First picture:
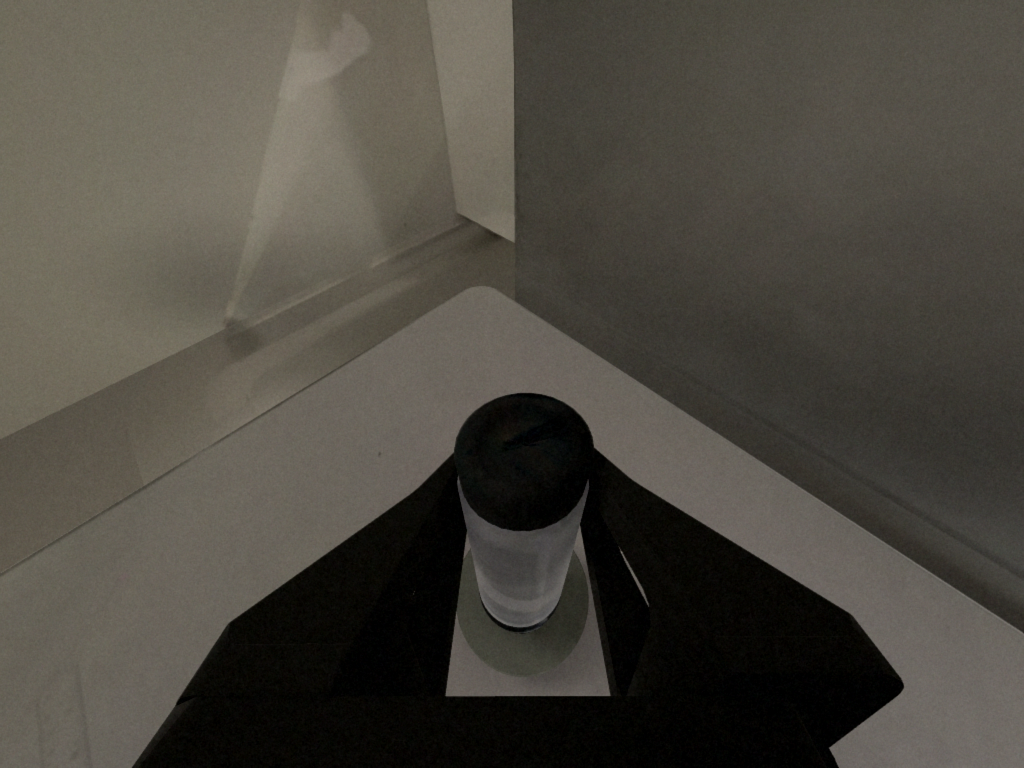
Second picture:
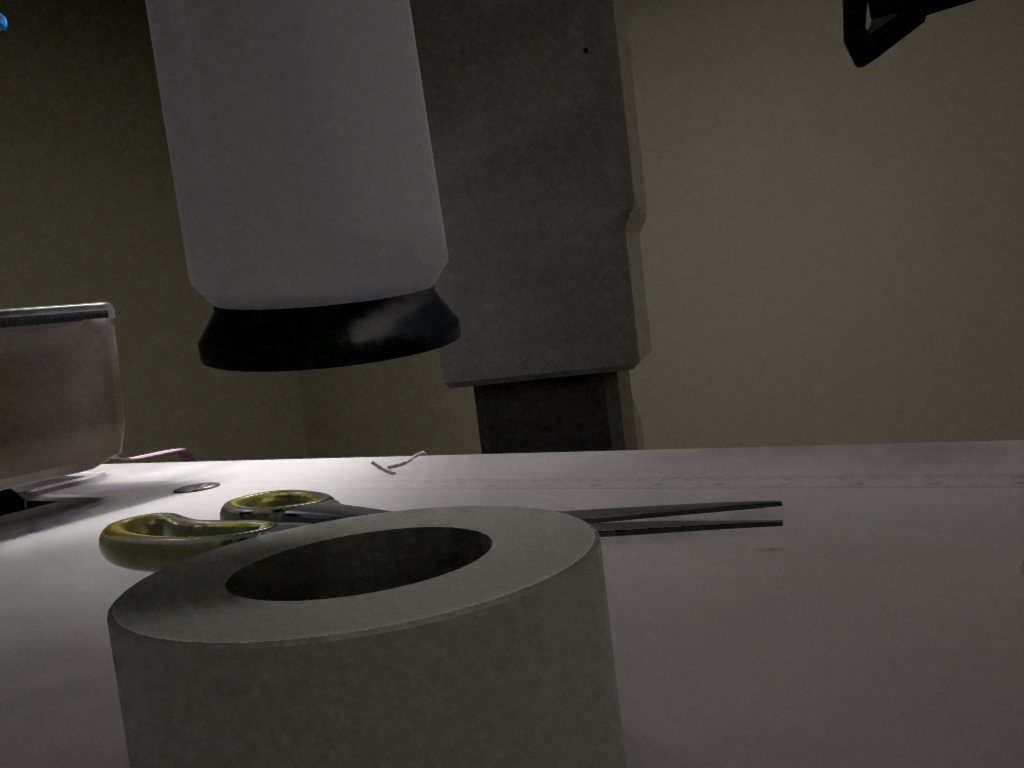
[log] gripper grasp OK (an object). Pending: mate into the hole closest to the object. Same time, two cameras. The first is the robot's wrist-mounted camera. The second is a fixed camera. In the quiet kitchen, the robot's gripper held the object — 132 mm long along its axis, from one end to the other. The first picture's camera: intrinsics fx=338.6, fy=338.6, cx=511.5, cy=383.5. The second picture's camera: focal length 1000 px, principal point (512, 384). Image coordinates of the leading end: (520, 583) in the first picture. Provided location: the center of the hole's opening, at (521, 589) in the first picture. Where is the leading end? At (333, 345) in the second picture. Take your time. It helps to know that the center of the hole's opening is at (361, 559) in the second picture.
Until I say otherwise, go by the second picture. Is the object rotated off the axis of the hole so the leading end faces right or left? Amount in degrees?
Left, 1°
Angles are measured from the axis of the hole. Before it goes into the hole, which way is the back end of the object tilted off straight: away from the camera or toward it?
The back end is tilted 8° toward the camera.
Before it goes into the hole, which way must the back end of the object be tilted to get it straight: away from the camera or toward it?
The back end must be tilted 8° away from the camera.
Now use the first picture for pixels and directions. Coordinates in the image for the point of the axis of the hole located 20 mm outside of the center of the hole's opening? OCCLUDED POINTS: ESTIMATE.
(521, 586)
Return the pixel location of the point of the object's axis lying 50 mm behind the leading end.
(516, 551)
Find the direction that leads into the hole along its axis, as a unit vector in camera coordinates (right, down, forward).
[0.04, 0.59, 0.81]
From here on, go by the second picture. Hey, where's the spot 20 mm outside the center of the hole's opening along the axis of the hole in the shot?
(346, 445)
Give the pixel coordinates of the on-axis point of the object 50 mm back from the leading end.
(299, 36)
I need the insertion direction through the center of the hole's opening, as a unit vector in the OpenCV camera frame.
[0.12, 0.99, 0.08]
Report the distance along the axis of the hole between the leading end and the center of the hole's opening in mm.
37 mm
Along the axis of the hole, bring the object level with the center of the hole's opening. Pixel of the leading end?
(362, 559)
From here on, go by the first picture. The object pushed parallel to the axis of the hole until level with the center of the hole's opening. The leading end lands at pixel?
(521, 590)
